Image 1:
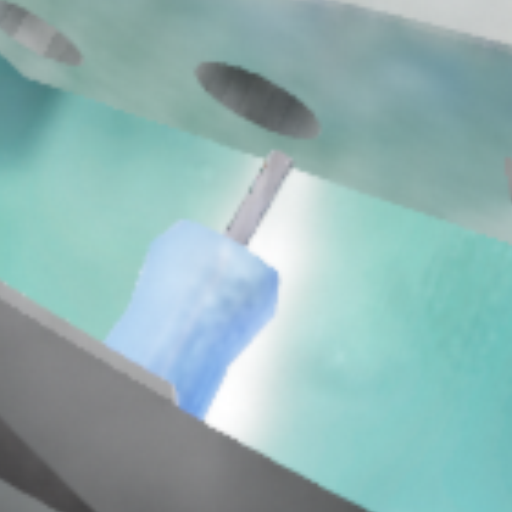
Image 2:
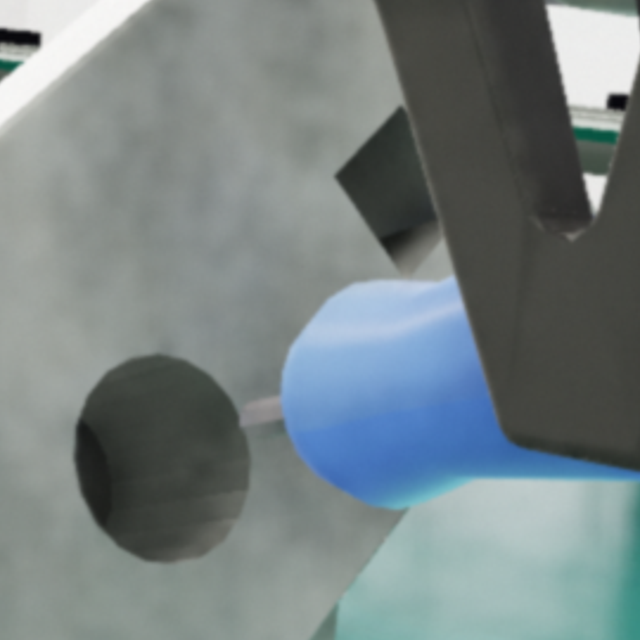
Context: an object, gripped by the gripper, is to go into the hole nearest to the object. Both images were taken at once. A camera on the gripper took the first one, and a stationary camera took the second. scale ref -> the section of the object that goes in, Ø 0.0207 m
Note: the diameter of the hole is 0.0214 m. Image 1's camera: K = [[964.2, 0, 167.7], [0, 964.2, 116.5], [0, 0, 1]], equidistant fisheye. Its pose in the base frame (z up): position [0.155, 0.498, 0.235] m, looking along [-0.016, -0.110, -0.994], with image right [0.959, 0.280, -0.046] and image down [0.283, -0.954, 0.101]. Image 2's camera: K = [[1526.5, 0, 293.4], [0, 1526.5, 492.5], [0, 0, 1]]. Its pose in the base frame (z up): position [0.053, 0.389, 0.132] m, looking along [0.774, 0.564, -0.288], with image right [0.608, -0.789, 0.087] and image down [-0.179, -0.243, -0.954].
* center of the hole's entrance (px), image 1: [257, 101]
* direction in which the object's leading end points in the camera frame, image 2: [-0.59, 0.08, 0.80]
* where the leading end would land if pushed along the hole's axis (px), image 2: [217, 429]
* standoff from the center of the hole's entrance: 6.4 mm
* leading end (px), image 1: [282, 157]
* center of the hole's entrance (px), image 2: [166, 458]
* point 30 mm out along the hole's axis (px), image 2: [360, 419]
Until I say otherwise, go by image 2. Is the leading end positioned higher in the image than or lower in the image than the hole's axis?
higher
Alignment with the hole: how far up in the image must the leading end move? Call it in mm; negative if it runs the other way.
-1.9
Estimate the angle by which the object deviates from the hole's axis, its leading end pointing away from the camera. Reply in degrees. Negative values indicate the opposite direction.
+2
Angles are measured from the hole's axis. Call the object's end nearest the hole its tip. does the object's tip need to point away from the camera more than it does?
no
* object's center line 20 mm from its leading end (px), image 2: [381, 395]
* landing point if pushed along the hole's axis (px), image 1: [301, 120]
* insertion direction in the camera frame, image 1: [0.47, -0.84, 0.27]
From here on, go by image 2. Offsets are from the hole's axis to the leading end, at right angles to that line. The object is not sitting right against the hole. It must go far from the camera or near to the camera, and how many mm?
Near to the camera, by 7.2 mm.
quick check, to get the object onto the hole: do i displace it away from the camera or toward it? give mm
toward the camera, 7.2 mm
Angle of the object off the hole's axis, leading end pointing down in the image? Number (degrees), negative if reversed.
-1
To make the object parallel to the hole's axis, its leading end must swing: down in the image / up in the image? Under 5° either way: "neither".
neither
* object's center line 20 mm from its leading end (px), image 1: [216, 274]
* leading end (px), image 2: [254, 421]
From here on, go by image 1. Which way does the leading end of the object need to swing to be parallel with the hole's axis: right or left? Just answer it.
left
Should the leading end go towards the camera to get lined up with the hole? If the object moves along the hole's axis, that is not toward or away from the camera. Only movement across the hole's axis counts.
no
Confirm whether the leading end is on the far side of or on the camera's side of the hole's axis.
camera's side
